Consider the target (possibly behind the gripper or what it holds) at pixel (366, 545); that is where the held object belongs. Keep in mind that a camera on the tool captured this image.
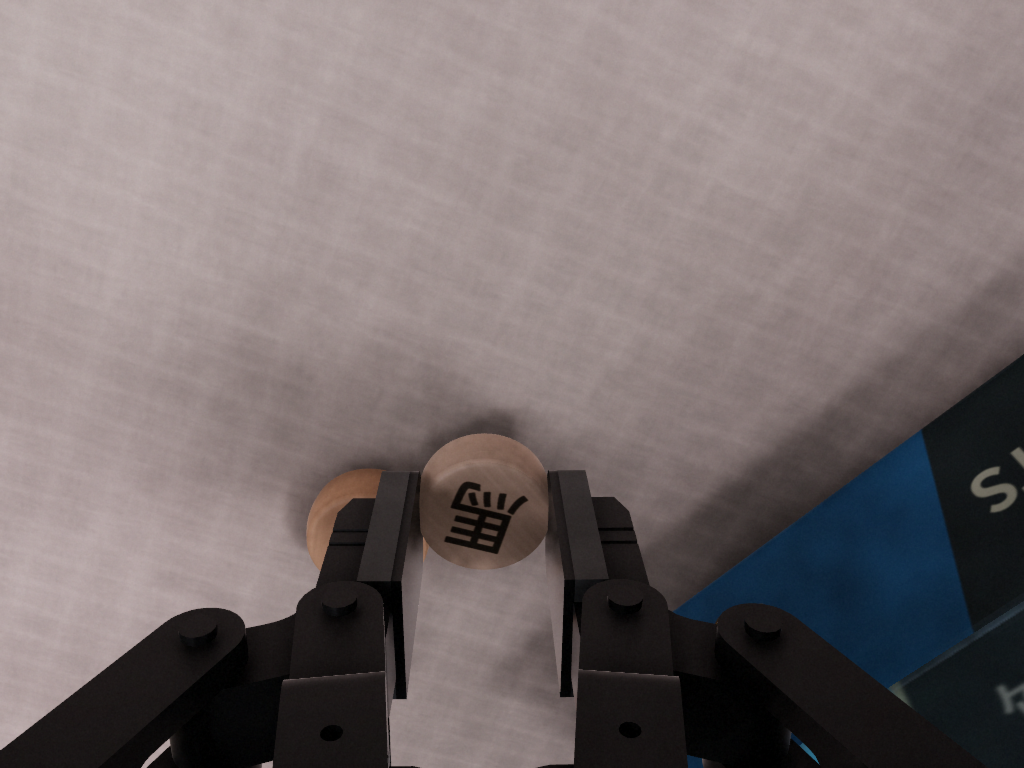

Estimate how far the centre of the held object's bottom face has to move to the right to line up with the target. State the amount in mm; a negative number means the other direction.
-21.8
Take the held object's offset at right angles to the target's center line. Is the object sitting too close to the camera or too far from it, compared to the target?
Too close
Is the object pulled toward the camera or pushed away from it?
pulled
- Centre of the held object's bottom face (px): (484, 486)
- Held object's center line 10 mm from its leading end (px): (484, 516)
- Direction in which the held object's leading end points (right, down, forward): [-0.03, -0.46, 0.89]
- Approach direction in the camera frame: [-0.03, -0.47, 0.88]
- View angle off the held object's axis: 33°
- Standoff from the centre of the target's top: 3.0 mm
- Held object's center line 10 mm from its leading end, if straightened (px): (484, 517)
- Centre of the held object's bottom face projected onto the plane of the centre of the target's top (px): (484, 477)
